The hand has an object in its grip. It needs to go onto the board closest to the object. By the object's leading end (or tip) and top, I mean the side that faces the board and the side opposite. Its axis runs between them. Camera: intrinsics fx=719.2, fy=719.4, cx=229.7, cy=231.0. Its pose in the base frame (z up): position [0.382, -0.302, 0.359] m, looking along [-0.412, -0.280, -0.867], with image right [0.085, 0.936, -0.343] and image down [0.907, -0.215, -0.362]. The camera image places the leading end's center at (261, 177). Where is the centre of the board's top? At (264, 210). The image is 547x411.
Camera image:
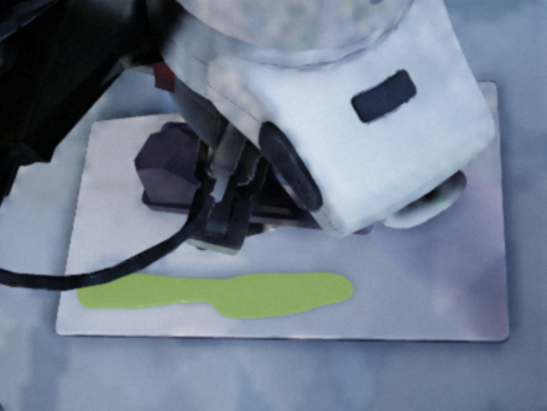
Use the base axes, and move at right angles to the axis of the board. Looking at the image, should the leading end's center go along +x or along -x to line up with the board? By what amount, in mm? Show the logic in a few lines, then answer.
Move right ≈ -4.8 mm, along [0.09, 1.00, 0.00]
Move down in the image ≈ 12.3 mm, along [1.00, -0.09, 0.00]
x: -4.8 × 0.09 + 12.3 × 1.0 = 11.9 mm
Final answer: +x, 11.9 mm
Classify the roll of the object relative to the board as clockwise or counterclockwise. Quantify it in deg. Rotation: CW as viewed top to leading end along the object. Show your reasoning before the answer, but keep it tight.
Across its leading end, its midline runs from (250, 223) to (272, 132)
Matched to the board, that would run from (257, 223) to (265, 133)
So it's rolled about 9° clockwise
Final answer: clockwise, 9°
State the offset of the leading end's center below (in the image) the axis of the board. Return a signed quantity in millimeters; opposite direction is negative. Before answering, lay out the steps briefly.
Leading end at (261, 177), board at (264, 210)
Gap along the axis ≈ 20.3 mm
Pushed straight on, it lands at (271, 191)
Its miss has a component of 18.1 px up in the image
Scale that way ≈ 1.48 px/mm
Offset = 18.1 / 1.48 = 12.2 mm
Final answer: -12.2
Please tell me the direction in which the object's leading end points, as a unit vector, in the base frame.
[0.00, 0.03, -1.00]
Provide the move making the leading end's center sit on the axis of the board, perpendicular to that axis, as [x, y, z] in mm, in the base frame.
[11.8, -5.9, 0.0]
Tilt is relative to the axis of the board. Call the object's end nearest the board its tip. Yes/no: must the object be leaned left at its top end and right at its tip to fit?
no
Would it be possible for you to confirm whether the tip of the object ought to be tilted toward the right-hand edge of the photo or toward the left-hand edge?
It ought to be tilted toward the left-hand edge.
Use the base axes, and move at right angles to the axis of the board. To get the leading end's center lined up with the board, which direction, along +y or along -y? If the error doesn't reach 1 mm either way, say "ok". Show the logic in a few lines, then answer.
Move right ≈ -4.8 mm, along [0.09, 1.00, 0.00]
Move down in the image ≈ 12.3 mm, along [1.00, -0.09, 0.00]
y: -4.8 × 1.0 + 12.3 × -0.09 = -5.9 mm
Final answer: -y
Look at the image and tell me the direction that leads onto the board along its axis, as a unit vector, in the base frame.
[0.00, 0.00, -1.00]
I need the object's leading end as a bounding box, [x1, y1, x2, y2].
[145, 128, 389, 235]
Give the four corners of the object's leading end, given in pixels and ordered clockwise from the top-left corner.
(169, 128), (389, 137), (370, 235), (145, 212)
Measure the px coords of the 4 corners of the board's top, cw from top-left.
(91, 118), (498, 74), (509, 340), (51, 334)
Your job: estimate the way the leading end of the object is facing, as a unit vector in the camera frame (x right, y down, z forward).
[0.37, 0.35, 0.86]
